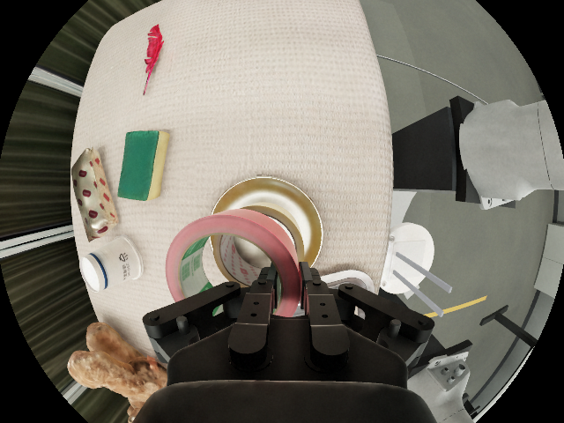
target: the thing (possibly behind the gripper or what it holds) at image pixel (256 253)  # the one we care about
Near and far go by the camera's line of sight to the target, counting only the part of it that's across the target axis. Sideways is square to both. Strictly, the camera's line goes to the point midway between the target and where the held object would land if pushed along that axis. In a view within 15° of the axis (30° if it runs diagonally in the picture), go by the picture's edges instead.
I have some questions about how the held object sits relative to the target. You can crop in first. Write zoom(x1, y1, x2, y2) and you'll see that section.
zoom(160, 160, 340, 340)
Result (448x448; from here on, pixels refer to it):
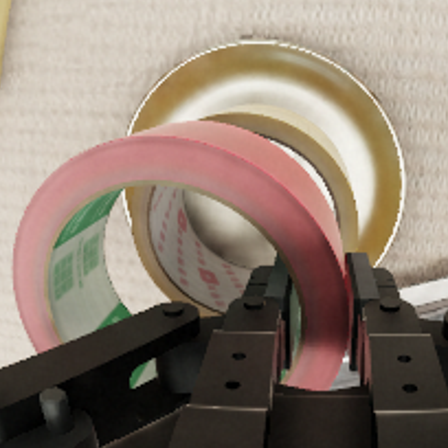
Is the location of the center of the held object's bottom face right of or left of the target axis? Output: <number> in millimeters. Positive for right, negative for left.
-7.2
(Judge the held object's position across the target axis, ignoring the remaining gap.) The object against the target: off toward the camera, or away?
away
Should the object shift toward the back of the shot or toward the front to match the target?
Toward the front
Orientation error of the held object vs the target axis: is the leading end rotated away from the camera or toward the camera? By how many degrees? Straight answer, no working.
Away, 1.1 deg
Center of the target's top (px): (240, 230)
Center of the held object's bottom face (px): (200, 261)
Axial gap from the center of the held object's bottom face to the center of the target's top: 19.3 mm
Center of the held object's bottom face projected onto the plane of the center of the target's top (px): (212, 243)
